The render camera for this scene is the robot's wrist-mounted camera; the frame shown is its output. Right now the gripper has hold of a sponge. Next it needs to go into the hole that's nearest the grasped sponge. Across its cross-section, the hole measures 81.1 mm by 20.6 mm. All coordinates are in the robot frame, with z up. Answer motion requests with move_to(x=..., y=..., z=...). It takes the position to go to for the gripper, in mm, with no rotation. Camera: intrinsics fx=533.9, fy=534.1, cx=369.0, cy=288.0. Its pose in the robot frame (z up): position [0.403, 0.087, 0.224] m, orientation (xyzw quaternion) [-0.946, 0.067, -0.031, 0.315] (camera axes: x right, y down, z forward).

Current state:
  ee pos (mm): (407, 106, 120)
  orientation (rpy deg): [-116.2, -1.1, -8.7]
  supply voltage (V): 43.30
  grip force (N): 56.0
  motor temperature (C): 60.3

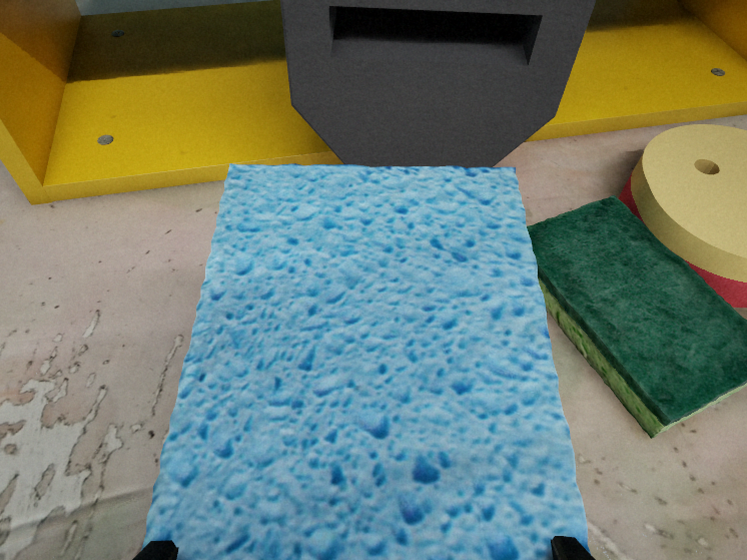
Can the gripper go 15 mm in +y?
move_to(x=407, y=121, z=120)
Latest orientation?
[-116.2, -1.1, -8.7]
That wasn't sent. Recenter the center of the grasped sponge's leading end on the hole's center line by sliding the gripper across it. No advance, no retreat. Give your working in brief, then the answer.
Now at (407, 106, 120)
Move by (20, -4, -10)
x: 407 + 20 = 427
y: 106 - 4 = 102
z: 120 - 10 = 110
Final answer: move_to(x=427, y=102, z=110)
